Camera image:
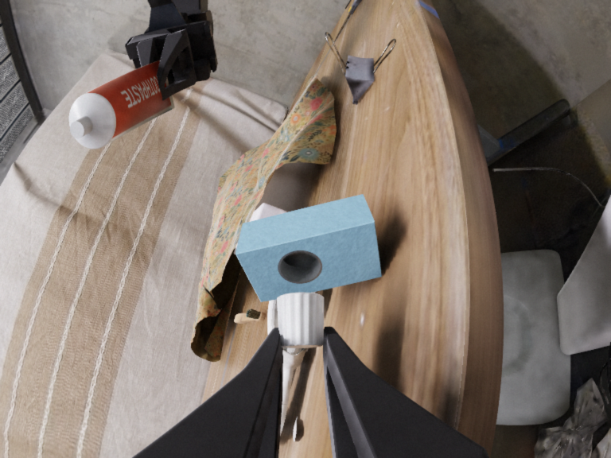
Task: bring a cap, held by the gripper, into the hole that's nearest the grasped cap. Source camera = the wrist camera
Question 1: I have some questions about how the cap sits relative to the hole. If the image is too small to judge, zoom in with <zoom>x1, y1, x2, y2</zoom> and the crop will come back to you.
<zoom>240, 150, 470, 380</zoom>
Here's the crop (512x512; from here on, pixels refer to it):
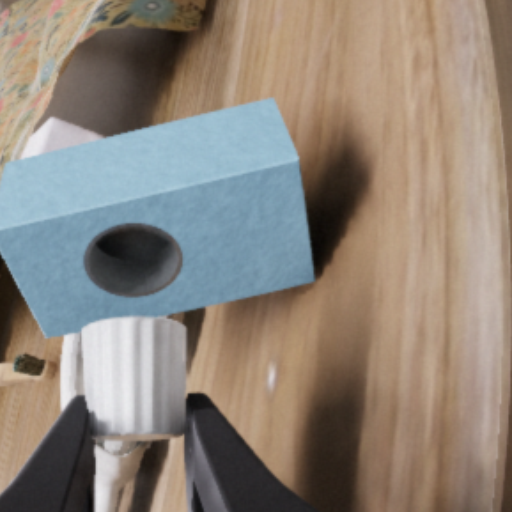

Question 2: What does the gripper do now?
Swing the cap's tail end 29° toward the camera, pivoting on its leading end. Move the cap 9.7 mm away from the camera. Then slide it straight in.

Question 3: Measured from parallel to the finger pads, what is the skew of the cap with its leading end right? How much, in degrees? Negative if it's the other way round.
0

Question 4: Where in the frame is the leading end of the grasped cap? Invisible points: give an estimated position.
(134, 328)

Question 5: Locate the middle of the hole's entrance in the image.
(133, 261)

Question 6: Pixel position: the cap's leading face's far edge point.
(134, 340)

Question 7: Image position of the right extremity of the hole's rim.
(178, 260)

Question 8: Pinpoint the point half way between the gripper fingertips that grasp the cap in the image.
(139, 421)

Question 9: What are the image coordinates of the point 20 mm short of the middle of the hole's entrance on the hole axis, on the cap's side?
(135, 334)

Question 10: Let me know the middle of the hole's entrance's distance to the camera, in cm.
13.5 cm

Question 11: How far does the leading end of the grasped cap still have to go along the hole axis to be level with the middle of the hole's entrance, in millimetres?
27.4 mm

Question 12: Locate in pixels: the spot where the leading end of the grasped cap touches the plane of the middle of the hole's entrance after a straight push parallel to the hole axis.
(130, 224)
